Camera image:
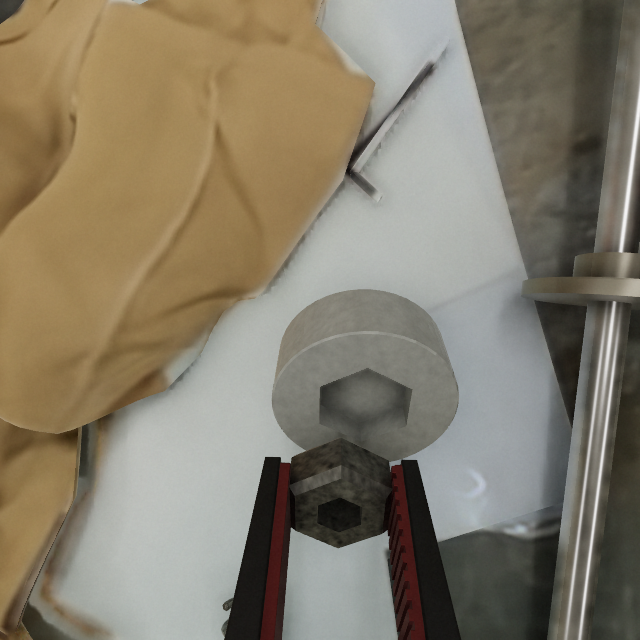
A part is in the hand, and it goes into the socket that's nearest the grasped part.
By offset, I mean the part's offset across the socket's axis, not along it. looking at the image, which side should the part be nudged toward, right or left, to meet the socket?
right
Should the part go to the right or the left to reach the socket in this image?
The right
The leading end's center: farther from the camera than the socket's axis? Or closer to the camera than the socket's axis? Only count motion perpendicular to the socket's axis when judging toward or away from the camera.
farther
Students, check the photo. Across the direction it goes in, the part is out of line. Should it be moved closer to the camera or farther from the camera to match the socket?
Closer
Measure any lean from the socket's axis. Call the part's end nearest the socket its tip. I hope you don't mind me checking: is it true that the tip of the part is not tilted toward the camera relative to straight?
Yes
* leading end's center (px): (339, 474)
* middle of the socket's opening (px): (364, 407)
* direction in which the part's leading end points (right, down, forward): [0.03, -0.46, 0.89]
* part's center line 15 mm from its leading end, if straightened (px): (339, 518)
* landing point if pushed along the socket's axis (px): (338, 428)
